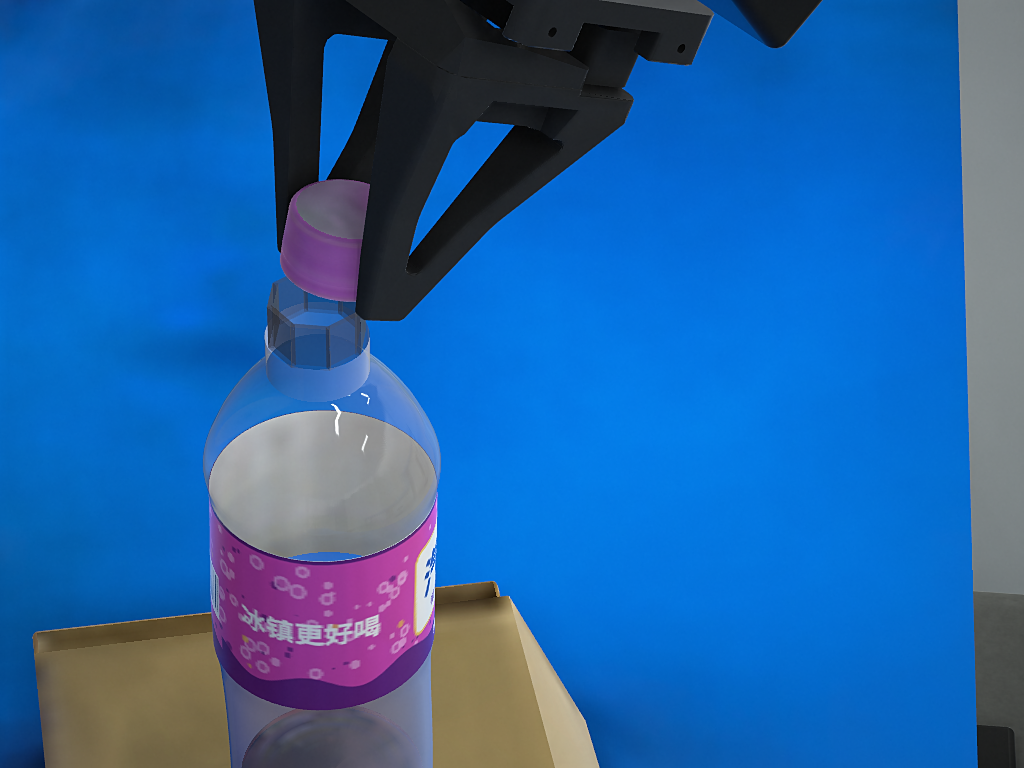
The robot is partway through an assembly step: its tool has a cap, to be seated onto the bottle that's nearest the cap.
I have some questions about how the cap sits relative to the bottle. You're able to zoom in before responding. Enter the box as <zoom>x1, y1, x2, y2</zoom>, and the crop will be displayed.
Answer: <zoom>220, 140, 470, 390</zoom>
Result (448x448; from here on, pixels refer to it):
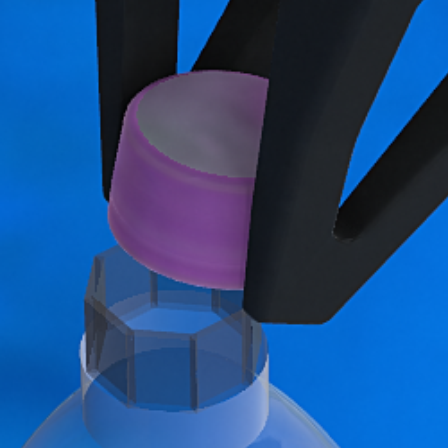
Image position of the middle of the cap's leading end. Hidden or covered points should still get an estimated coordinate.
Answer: [216, 228]
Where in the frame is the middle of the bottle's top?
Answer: [172, 284]
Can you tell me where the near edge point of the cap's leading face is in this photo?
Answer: [219, 290]
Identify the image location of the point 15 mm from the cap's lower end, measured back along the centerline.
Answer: [230, 136]
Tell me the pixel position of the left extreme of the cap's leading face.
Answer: [107, 217]
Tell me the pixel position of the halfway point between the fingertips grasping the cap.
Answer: [212, 265]
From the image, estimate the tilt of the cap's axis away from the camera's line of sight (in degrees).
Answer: 56°
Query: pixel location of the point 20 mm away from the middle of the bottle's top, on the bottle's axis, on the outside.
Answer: [169, 169]
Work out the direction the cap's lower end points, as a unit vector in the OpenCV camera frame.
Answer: [-0.15, 0.80, 0.57]
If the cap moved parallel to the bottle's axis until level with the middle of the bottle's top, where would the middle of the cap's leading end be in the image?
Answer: [217, 262]
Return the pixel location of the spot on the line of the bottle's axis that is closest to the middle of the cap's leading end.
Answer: [171, 249]
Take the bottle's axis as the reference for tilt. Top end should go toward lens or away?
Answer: toward
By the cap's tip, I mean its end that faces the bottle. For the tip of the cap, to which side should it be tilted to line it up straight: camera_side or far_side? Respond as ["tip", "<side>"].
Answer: ["tip", "far_side"]
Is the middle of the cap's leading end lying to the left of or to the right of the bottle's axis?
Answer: Right
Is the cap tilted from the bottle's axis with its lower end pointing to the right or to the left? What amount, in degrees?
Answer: Left, 8°
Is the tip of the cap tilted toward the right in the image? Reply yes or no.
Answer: no
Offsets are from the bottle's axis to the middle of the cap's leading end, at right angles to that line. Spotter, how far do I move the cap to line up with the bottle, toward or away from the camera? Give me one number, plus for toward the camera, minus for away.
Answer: +4.4 mm
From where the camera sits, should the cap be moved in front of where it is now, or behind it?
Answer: in front
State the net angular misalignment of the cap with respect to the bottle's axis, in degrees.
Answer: 9°
